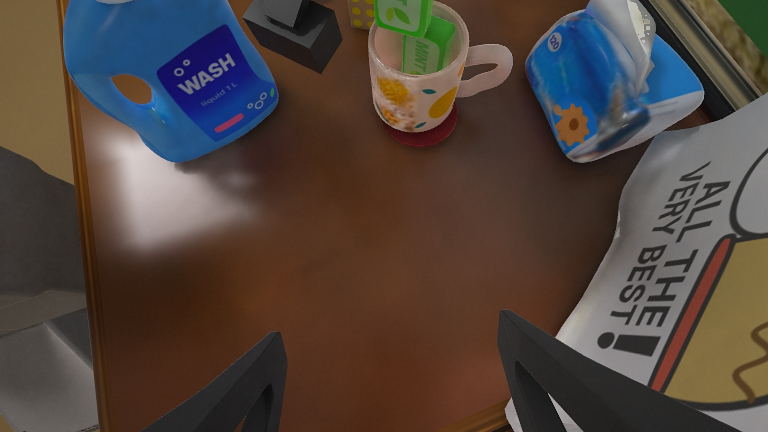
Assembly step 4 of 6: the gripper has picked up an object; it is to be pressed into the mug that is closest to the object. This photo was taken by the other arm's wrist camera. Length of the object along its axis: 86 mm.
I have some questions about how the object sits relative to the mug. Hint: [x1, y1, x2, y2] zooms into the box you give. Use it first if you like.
[290, 0, 530, 240]
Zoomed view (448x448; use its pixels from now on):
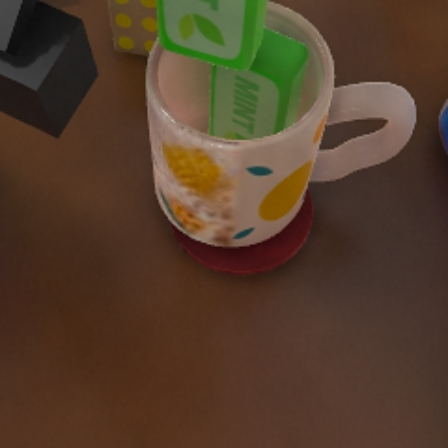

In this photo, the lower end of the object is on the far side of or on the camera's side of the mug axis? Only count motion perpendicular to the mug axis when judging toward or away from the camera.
far side

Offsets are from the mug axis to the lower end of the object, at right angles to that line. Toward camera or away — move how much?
7.2 mm toward the camera.

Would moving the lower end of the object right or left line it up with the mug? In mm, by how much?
right, 15.5 mm

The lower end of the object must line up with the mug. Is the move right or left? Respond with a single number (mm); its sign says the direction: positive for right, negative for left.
15.5

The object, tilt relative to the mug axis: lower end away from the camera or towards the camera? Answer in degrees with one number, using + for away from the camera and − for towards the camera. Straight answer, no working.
1

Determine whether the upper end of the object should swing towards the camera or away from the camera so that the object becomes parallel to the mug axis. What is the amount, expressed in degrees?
away, 1 degree

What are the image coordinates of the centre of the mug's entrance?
[240, 68]

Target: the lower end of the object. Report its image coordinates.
[210, 46]

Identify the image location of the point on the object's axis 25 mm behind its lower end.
[211, 3]

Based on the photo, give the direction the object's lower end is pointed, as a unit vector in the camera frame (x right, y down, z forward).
[0.03, 0.28, 0.96]

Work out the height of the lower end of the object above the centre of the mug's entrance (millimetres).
5.4 mm

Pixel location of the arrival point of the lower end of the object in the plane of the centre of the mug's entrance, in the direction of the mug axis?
[210, 55]

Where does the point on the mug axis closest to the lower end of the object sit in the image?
[241, 59]
